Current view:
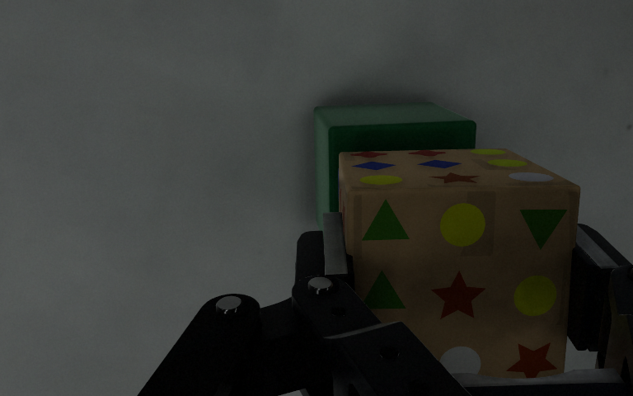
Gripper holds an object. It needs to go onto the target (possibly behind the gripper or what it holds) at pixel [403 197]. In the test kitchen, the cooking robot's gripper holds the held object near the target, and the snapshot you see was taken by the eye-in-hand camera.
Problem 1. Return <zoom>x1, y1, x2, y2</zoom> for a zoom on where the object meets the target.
<zoom>210, 30, 540, 360</zoom>
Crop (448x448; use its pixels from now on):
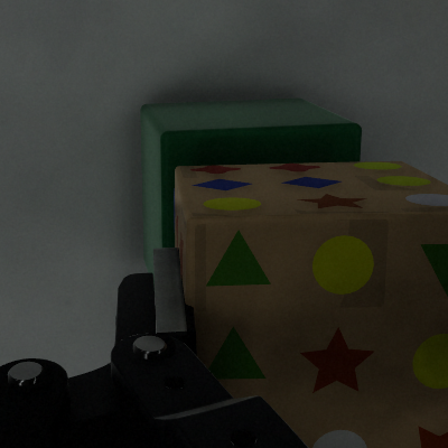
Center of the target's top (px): [262, 227]
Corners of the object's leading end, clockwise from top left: [174, 163], [402, 160], [388, 374], [175, 377]
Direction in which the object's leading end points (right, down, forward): [0.00, -0.24, 0.97]
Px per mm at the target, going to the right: 3.9
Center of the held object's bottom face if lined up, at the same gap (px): [272, 239]
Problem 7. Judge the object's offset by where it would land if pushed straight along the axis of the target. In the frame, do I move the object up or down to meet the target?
up
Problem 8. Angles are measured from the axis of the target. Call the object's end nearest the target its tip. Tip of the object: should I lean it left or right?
Left.
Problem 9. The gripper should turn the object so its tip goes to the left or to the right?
So the tip goes to the left.
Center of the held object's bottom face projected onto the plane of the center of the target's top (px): [274, 259]
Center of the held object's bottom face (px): [285, 272]
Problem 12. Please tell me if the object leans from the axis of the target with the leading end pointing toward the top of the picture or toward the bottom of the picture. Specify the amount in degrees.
3° down
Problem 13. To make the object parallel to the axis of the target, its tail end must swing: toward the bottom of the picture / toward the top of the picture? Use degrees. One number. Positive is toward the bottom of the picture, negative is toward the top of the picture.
+3
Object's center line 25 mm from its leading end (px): [306, 307]
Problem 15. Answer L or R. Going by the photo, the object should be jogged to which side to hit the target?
L
